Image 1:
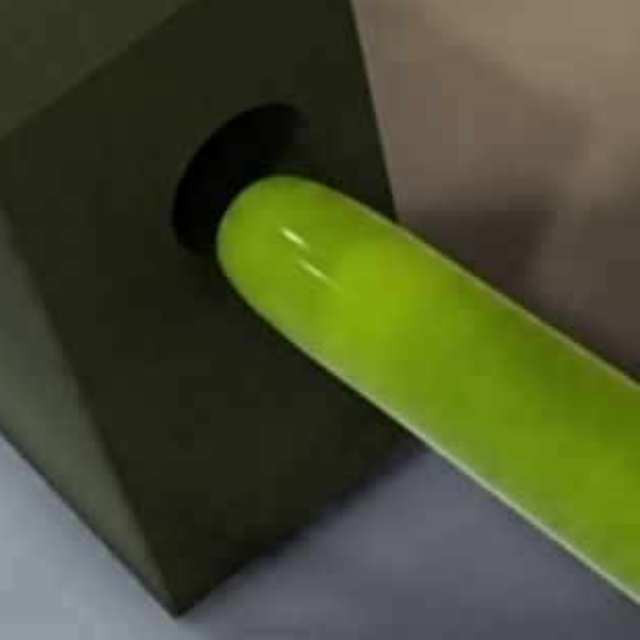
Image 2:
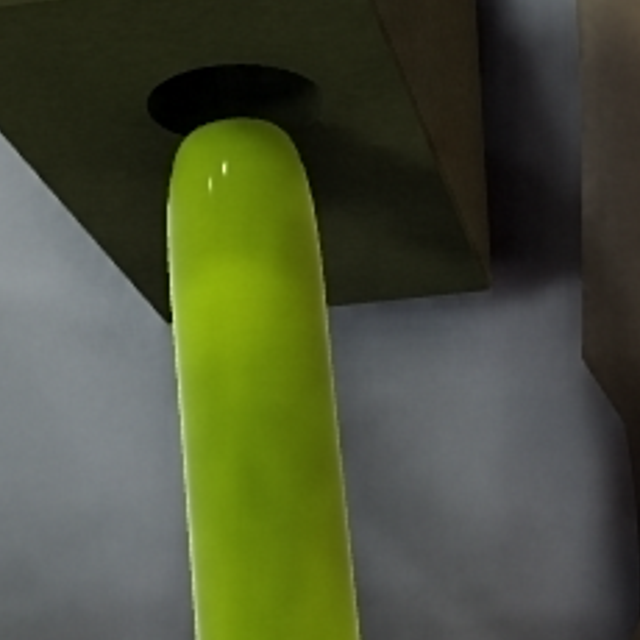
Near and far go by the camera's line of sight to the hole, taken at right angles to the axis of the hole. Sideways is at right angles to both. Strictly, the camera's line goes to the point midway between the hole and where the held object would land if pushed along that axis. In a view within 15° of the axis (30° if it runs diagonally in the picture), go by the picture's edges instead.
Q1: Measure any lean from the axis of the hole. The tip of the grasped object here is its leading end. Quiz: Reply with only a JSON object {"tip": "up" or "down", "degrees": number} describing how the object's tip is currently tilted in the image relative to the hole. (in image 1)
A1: {"tip": "down", "degrees": 3}

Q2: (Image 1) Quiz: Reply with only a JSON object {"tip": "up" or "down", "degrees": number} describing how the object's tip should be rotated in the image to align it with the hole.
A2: {"tip": "up", "degrees": 3}

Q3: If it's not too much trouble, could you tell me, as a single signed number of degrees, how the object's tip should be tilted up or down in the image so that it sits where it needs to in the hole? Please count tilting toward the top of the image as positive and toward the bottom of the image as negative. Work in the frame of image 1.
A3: +3°

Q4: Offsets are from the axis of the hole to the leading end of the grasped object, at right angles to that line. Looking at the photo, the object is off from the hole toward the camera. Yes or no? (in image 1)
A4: No

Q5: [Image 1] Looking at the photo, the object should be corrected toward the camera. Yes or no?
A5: Yes

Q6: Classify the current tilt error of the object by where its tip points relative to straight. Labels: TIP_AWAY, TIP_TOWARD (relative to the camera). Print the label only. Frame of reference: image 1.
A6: TIP_TOWARD

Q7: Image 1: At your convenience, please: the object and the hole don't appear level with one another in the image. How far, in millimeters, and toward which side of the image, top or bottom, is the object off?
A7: Toward the bottom, 1.9 mm
